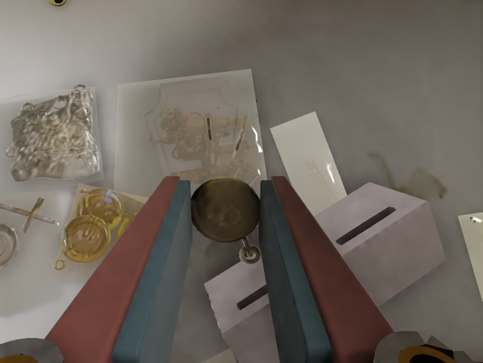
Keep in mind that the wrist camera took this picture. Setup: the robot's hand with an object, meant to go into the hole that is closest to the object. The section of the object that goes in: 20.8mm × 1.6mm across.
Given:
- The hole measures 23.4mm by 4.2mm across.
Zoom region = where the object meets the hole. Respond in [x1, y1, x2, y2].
[180, 130, 400, 350]
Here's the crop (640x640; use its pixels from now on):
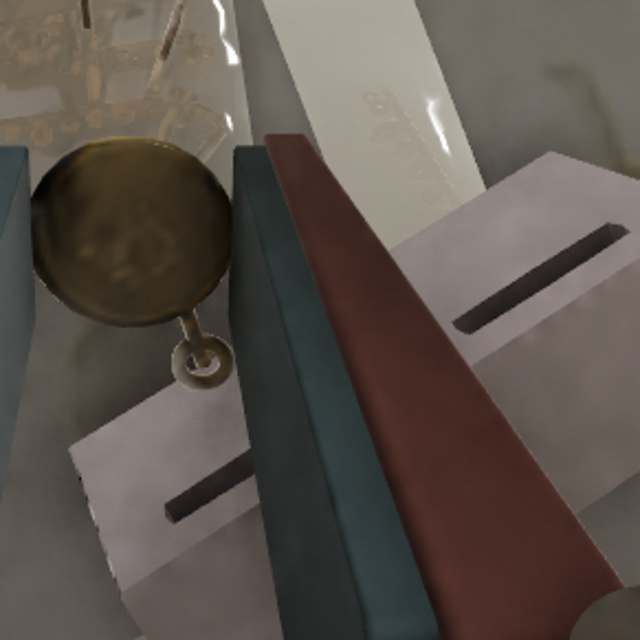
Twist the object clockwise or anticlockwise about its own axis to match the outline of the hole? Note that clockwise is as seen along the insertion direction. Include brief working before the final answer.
Across its leading end, its midline runs from [192, 395] to [238, 377]
Matched to the hole, that would run from [194, 400] to [237, 373]
So it's rolled about 17° clockwise
Answer: Anticlockwise
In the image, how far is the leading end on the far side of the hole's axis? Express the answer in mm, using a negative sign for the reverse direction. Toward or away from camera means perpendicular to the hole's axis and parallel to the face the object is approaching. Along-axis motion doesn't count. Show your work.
Leading end at [215, 386], hole at [257, 457]
Gap along the axis ≈ 8.5 mm
Pushed straight in, it lands at [247, 445]
Its miss has a component of 15.9 px further from the camera
Scale that way ≈ 5.56 px/mm
Offset = 15.9 / 5.56 = 2.9 mm
Answer: 2.9
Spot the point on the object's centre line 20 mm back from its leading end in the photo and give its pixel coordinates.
[135, 241]
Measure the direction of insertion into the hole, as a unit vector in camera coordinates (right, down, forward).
[0.43, 0.84, 0.32]
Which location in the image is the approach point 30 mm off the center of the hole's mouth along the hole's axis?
[133, 231]
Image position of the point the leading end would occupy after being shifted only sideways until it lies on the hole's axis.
[225, 398]
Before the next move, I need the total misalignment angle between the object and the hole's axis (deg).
4
